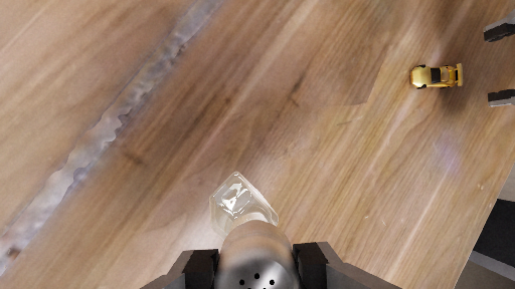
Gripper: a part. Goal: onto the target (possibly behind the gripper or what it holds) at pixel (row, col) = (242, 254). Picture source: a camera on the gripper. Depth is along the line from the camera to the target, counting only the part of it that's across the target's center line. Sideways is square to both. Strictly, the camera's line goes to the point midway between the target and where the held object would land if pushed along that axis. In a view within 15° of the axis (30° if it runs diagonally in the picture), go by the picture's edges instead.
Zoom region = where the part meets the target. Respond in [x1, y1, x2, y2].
[170, 129, 330, 289]
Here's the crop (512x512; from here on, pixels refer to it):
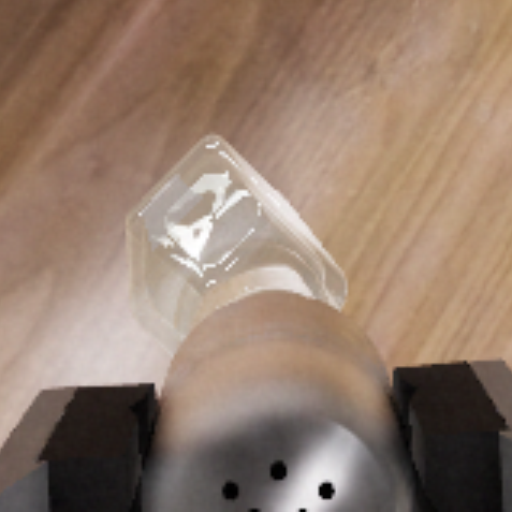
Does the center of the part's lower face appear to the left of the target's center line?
yes
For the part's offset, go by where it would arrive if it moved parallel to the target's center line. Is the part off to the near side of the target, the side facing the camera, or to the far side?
near
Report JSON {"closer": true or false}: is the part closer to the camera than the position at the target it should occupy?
{"closer": true}
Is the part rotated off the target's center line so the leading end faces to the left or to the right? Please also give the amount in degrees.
right, 12°
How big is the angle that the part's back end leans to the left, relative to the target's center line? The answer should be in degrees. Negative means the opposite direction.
12
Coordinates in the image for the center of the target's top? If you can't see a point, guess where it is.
(270, 362)
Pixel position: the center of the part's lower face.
(277, 408)
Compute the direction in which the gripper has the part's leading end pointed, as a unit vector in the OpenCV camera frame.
[-0.01, -0.01, 1.00]
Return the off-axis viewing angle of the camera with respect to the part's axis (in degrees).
32°
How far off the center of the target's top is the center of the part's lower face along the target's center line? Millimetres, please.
18.6 mm
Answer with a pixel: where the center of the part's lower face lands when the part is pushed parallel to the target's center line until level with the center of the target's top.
(253, 344)
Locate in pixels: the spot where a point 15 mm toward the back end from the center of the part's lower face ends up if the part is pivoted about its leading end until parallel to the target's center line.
(305, 484)
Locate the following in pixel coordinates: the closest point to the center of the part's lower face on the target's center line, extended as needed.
(297, 430)
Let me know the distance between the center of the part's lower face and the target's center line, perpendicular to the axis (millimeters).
4.6 mm
